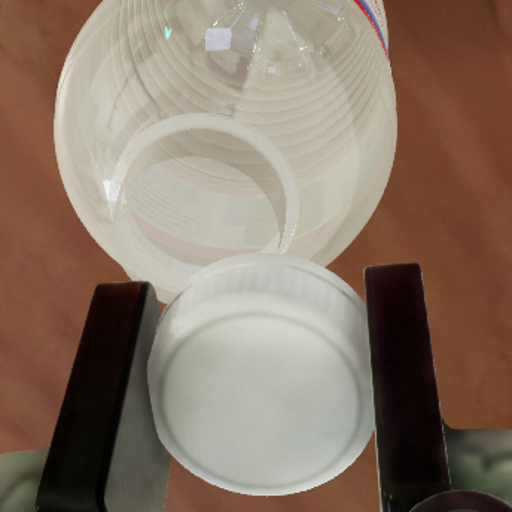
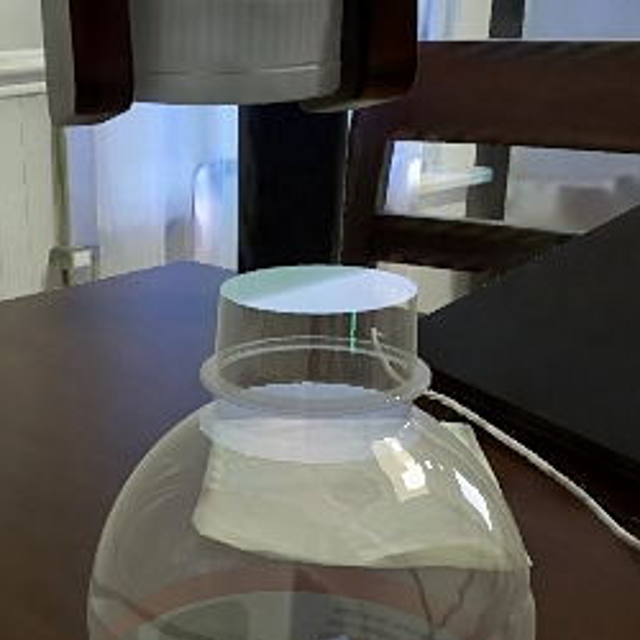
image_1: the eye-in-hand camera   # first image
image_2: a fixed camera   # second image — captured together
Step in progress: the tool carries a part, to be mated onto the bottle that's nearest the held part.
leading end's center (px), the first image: (267,355)
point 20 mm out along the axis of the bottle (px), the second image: (324,121)
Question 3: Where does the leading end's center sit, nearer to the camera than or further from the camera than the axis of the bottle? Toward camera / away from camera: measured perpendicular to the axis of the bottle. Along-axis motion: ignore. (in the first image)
further
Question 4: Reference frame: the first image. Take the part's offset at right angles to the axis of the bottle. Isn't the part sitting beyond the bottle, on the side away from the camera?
Yes
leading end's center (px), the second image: (218,89)
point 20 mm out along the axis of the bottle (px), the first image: (176,300)
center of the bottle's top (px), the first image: (195,236)
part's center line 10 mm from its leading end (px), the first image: (260,396)
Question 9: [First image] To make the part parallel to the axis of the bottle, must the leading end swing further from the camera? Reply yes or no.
no
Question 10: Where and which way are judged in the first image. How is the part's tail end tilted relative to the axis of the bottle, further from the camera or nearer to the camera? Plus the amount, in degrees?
nearer, 2.1°
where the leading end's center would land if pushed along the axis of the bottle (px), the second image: (217,282)
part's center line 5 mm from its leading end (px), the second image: (219,45)
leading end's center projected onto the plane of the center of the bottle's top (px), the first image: (276,272)
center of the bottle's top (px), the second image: (317,287)
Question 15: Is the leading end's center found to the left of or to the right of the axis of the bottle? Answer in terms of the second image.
left
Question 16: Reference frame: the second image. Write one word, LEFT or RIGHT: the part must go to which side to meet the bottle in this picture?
RIGHT
